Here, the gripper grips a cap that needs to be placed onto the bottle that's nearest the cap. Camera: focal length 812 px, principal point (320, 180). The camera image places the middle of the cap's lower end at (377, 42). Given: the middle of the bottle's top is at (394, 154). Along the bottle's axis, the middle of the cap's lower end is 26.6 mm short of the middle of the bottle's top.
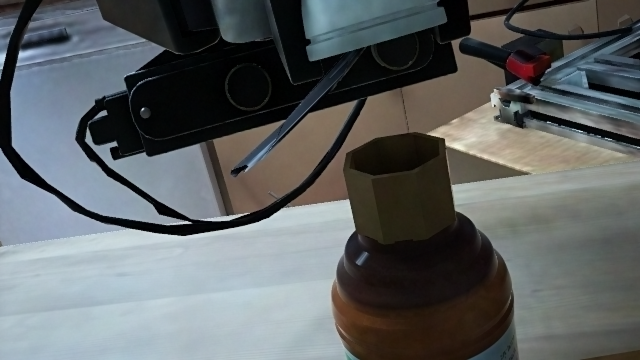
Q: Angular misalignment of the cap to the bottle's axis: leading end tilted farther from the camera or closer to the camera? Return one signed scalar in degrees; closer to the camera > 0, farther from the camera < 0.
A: 14
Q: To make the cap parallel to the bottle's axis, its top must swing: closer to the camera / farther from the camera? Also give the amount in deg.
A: Closer, 14°
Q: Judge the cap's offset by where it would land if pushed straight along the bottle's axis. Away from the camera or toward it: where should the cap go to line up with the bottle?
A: Away from it
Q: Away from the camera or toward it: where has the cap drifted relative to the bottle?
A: Toward it
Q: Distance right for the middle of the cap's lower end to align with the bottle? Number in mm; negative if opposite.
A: -0.8
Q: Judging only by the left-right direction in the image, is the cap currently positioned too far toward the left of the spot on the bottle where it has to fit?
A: No
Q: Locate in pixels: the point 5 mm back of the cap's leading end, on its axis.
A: (371, 18)
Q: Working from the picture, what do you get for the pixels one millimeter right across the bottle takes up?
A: 4.5
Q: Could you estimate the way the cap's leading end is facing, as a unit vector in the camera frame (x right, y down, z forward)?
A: [0.28, 0.95, 0.15]
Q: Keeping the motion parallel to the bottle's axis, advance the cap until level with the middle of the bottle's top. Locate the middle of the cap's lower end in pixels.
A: (398, 156)
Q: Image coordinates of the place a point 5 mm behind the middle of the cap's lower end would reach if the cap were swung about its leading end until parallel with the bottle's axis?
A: (373, 18)
